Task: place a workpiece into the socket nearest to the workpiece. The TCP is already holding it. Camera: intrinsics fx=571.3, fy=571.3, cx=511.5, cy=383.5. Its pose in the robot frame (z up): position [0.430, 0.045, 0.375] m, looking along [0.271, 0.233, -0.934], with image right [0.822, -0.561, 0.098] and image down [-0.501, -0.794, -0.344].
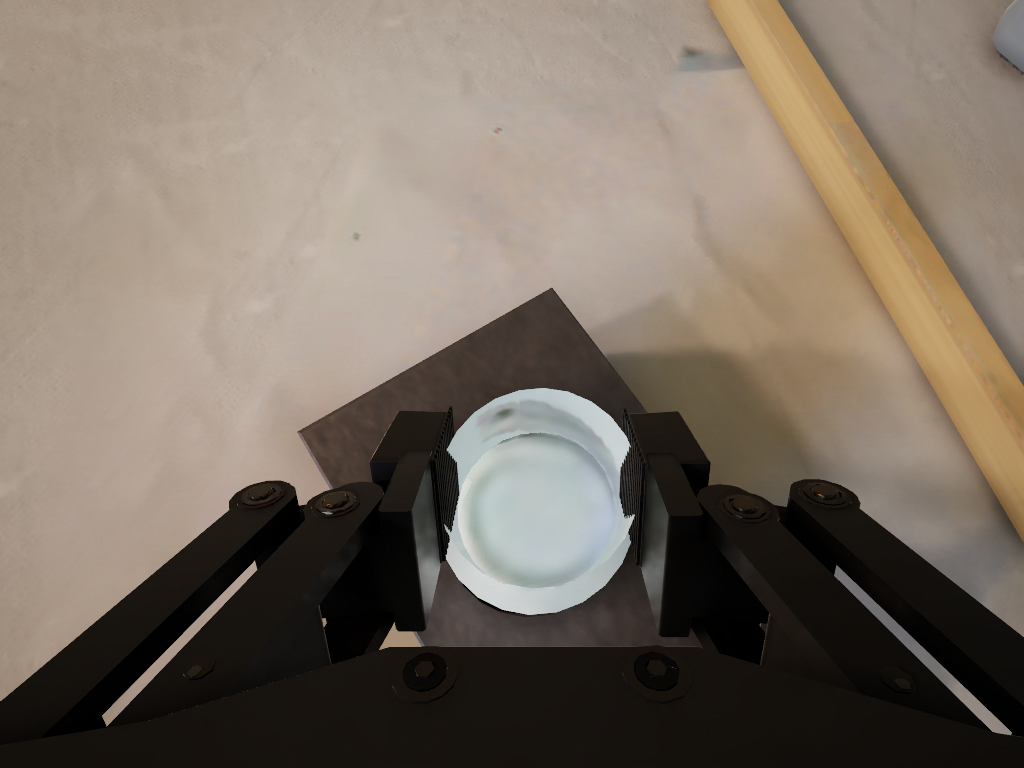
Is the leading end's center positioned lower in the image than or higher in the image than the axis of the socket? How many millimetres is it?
0 mm
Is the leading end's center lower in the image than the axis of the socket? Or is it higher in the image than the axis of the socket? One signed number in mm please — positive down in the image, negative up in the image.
0
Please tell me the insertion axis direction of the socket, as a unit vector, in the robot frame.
[0.00, 0.00, -1.00]
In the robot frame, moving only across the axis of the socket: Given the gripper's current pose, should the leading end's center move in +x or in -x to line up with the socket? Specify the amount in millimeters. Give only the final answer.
0 mm
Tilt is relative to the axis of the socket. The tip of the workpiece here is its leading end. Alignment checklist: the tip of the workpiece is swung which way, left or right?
right
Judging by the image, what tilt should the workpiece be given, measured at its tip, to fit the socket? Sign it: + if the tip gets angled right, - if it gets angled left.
-8°
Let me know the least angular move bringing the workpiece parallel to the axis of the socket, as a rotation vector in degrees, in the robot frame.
[4, 6, 0]
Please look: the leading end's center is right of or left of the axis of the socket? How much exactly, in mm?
0 mm
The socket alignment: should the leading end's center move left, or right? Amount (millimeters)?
0 mm
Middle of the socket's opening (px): (531, 523)
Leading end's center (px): (534, 521)
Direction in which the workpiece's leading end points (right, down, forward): [0.04, 0.34, 0.94]
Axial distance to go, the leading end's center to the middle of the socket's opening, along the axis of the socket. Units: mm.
Hard to tell from nearly end-on: roughly 0 to 5 mm. A look from the side would settle it.
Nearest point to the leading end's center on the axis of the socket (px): (533, 522)
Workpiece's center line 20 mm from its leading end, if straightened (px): (548, 509)
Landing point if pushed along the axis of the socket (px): (533, 523)
